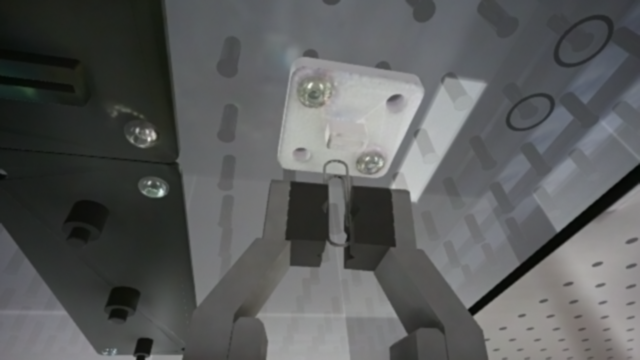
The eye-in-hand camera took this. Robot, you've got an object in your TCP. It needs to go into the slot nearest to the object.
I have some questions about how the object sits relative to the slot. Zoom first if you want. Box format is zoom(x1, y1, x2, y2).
zoom(250, 110, 410, 270)
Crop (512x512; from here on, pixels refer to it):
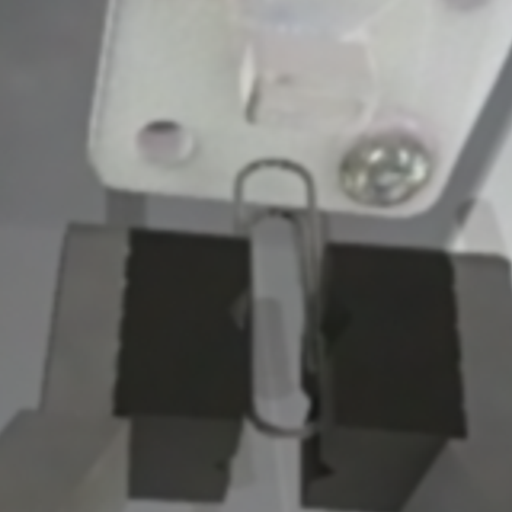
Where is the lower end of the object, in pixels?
(273, 160)
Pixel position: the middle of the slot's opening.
(312, 105)
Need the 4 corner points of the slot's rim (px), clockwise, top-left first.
(266, 90), (364, 101), (357, 119), (260, 108)
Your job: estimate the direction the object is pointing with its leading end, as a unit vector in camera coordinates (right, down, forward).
[0.02, -0.64, 0.77]
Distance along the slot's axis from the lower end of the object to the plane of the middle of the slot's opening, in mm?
3 mm
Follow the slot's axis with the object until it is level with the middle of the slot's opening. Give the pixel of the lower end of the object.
(271, 141)
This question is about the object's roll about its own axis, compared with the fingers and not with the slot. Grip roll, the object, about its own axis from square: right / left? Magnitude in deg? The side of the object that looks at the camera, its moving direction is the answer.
Left, 5.9 deg
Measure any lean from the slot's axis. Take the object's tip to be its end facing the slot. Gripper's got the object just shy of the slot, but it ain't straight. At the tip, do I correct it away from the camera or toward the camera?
Toward
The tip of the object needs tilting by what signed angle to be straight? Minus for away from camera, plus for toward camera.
+7.7°
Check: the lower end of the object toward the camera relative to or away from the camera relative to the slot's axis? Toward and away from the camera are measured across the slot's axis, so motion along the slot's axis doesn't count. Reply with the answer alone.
Away
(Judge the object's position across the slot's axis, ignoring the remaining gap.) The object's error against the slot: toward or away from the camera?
Away
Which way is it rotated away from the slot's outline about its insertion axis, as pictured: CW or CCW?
CCW
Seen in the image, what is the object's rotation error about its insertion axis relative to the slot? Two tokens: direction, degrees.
anticlockwise 12.0
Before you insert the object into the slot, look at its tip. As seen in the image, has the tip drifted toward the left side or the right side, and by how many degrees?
The right side, 3.6 degrees
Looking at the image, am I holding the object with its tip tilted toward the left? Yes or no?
No
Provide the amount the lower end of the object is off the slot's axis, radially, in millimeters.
6 mm
